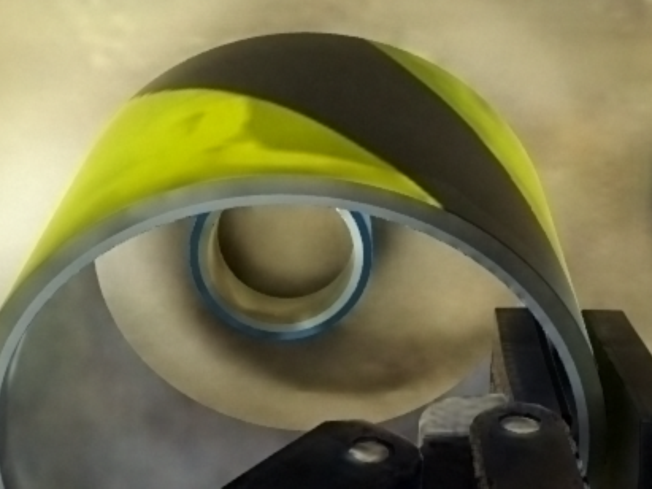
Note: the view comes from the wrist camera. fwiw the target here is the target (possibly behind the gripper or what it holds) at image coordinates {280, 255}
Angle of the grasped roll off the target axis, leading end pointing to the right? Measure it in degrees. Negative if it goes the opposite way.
-2

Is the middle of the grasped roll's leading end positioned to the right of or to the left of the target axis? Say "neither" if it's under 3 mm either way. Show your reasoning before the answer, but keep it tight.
Leading end at (312, 257), target at (280, 255)
Gap along the axis ≈ 8.0 mm
Pushed straight on, it lands at (315, 242)
Its miss has a component of 30.8 px to the right
Scale that way ≈ 5.32 px/mm
Offset = 30.8 / 5.32 = 5.8 mm
Answer: Right

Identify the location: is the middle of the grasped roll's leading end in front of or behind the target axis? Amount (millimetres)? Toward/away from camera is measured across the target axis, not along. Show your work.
Leading end at (312, 257), target at (280, 255)
Gap along the axis ≈ 8.0 mm
Pushed straight on, it lands at (315, 242)
Its miss has a component of 19.2 px toward the viewer
Scale that way ≈ 5.02 px/mm
Offset = 19.2 / 5.02 = 3.8 mm
Answer: In front, 3.8 mm

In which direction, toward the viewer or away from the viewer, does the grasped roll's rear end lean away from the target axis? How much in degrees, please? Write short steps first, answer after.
Leading end at (312, 257)
30 mm back along its center line: (301, 358)
If it were straight, that would be at (300, 327)
The difference has a component of 31.9 px away from the viewer
At about 6.05 px/mm, that's 31.9 / 6.05 = 5.3 mm
Its rear end leans asin(5.3 / 30) = 10° that way, so its leading end points toward the viewer
Answer: Away, 10°
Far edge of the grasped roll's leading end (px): (269, 444)
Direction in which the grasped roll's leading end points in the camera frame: [-0.03, -0.39, 0.92]
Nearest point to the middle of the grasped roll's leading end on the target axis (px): (276, 270)
